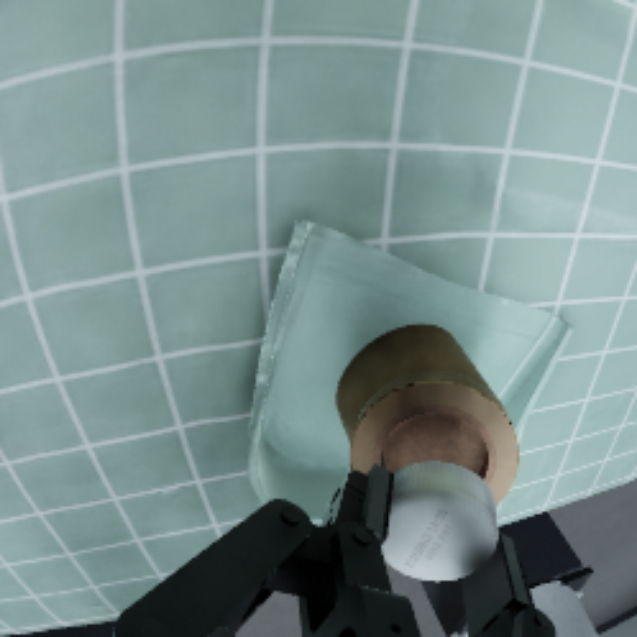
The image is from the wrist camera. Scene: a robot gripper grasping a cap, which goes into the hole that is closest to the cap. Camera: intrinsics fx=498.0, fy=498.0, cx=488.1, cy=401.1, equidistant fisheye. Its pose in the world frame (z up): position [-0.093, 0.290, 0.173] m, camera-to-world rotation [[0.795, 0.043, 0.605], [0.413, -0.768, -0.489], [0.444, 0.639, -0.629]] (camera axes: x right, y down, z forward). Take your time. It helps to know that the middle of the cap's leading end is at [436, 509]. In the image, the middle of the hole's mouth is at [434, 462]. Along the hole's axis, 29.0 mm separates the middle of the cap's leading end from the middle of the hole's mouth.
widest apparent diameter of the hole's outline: 108 px
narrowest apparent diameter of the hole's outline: 95 px
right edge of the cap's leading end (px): [496, 510]
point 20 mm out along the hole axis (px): [435, 488]
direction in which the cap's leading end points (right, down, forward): [-0.03, -0.46, 0.89]
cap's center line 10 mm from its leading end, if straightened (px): [437, 526]
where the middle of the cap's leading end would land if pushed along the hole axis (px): [434, 469]
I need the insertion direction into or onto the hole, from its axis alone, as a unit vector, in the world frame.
[0.45, -0.22, -0.86]
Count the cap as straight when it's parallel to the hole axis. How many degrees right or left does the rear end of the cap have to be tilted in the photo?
5° right.
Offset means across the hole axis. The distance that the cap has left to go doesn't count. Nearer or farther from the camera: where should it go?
nearer
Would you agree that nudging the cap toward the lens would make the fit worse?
No
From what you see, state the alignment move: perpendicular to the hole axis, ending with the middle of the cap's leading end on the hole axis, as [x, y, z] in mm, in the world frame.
[-0.7, 2.8, -1.1]
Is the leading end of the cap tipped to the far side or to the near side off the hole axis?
near side
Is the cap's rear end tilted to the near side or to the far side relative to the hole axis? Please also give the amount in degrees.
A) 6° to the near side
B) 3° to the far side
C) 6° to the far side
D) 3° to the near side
C
